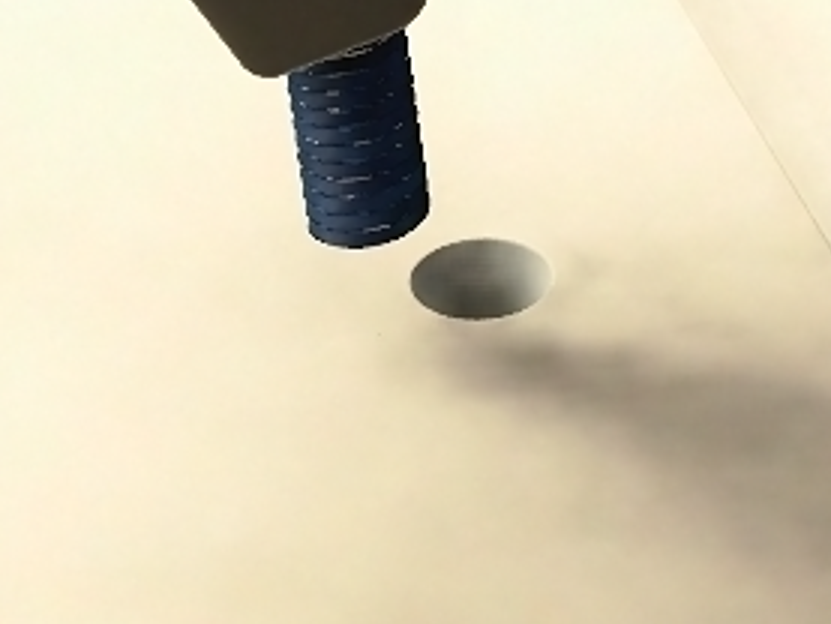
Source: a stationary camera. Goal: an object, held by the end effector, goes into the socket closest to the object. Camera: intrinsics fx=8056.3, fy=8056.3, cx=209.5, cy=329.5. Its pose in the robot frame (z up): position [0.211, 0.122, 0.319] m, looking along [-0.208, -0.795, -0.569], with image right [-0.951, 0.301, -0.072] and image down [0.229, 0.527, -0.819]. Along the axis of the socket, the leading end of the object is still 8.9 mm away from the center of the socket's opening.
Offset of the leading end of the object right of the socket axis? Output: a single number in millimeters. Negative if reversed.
-7.0

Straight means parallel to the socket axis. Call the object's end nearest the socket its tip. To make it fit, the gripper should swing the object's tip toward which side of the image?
Left

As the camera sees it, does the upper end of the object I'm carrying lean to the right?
No

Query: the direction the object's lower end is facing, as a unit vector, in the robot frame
[-0.05, 0.05, -1.00]

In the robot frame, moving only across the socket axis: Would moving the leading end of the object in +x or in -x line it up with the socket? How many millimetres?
-x, 8.1 mm

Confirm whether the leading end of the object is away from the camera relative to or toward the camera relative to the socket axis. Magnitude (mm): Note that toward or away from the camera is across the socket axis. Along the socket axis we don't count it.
toward, 5.1 mm

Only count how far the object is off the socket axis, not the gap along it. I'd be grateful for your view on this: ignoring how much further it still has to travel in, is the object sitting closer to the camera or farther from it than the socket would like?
closer
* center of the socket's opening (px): (481, 277)
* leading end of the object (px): (369, 216)
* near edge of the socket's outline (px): (484, 317)
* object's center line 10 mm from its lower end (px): (350, 84)
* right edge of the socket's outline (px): (552, 272)
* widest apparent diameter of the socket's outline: 141 px
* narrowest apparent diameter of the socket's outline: 80 px
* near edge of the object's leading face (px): (371, 250)
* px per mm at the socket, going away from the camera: 8.7
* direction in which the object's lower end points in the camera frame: [0.13, 0.83, 0.54]
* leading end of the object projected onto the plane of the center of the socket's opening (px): (377, 329)
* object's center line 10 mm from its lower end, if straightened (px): (359, 86)
